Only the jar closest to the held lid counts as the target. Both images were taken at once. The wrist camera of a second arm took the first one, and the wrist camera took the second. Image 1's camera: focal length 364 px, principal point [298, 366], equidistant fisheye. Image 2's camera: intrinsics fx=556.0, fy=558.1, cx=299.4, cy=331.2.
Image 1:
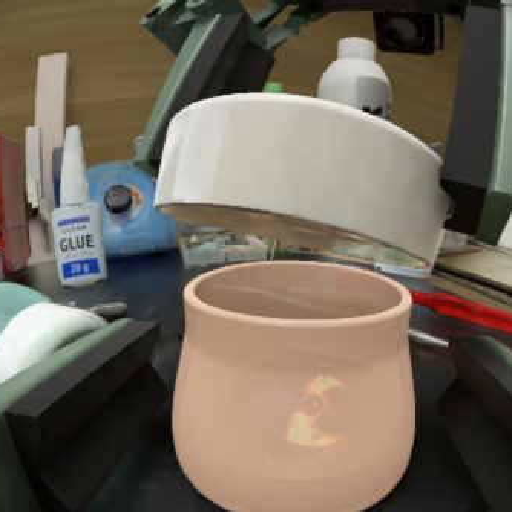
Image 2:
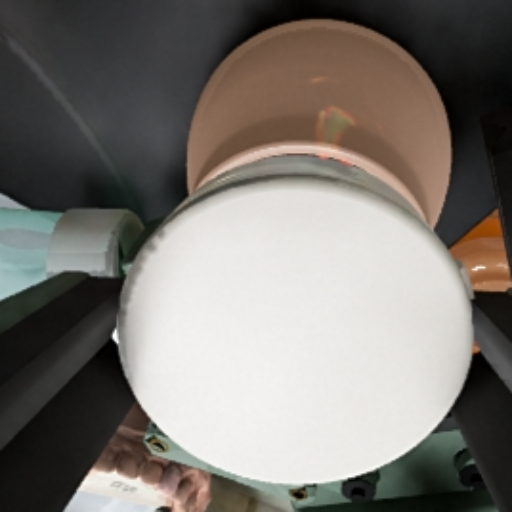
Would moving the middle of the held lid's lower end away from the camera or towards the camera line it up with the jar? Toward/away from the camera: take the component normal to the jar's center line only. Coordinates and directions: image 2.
Towards
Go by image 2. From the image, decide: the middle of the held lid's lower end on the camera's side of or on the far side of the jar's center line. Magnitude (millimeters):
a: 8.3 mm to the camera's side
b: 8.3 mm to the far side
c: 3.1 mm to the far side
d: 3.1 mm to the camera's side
c
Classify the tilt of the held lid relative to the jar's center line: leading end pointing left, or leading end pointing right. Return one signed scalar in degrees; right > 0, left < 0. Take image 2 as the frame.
-3
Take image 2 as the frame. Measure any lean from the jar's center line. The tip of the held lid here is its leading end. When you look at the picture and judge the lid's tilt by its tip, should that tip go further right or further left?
The tip should go further right.
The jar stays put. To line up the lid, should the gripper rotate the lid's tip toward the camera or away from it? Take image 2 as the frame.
Rotate the tip 16° toward the camera.
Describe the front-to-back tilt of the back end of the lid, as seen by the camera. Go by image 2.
Leaning toward the camera
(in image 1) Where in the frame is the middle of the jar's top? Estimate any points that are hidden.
[298, 282]
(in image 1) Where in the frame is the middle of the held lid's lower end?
[292, 236]
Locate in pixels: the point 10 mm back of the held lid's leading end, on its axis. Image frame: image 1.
[302, 190]
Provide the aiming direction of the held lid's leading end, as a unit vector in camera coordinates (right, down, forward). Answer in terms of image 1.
[-0.21, 0.94, 0.26]
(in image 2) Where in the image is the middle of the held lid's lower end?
[297, 306]
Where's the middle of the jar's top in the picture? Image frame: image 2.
[304, 259]
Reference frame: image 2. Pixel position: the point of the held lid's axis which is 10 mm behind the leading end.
[295, 333]
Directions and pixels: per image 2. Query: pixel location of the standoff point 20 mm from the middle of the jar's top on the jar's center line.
[293, 331]
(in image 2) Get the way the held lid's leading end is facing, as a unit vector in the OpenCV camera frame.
[0.02, -0.50, 0.86]
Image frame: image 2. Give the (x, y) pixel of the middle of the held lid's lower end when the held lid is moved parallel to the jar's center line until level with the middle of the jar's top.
[302, 271]
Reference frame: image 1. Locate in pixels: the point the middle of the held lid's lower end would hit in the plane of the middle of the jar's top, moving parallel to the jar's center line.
[290, 285]
